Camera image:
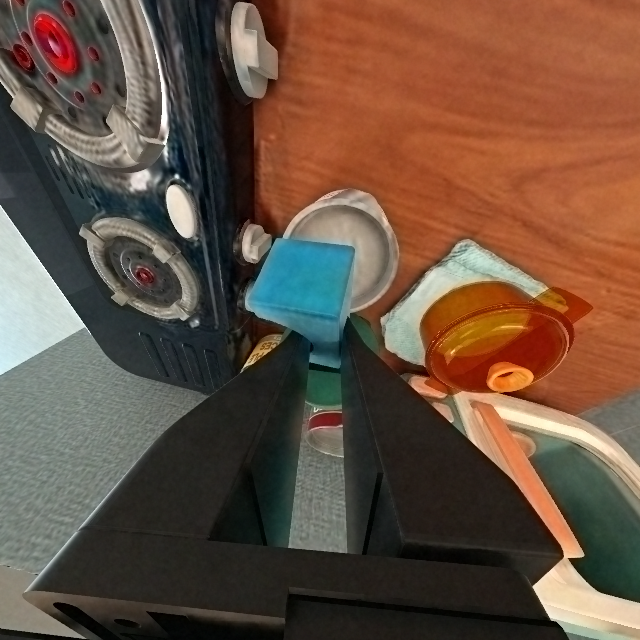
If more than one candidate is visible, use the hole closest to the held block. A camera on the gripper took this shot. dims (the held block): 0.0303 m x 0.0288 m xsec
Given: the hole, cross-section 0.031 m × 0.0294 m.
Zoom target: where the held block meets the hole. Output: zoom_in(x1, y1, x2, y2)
zoom_in(250, 250, 420, 420)
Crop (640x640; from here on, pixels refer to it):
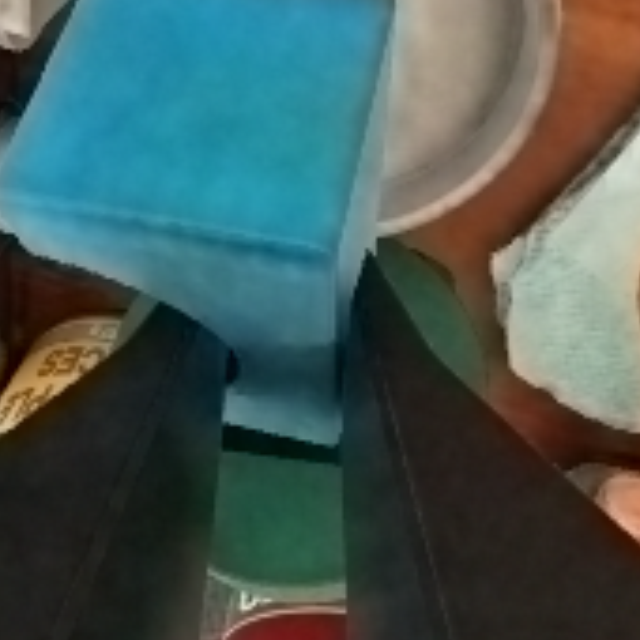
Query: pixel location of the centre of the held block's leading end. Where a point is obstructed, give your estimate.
(263,340)
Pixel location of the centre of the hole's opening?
(291,378)
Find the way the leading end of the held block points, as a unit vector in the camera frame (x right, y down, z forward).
[0.09, 0.45, 0.89]
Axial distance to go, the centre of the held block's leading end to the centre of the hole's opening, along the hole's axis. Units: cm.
2.1 cm
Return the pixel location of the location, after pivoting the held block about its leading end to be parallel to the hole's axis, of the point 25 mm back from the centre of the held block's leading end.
(244,267)
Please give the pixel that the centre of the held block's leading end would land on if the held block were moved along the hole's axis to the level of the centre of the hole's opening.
(273,383)
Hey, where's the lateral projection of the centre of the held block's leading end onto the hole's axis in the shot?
(283,334)
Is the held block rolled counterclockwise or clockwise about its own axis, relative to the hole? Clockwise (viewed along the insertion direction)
Clockwise
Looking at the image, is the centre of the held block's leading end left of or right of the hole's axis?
Left
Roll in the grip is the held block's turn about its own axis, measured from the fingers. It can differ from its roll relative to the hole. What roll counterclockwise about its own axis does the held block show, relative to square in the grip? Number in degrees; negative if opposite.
-11
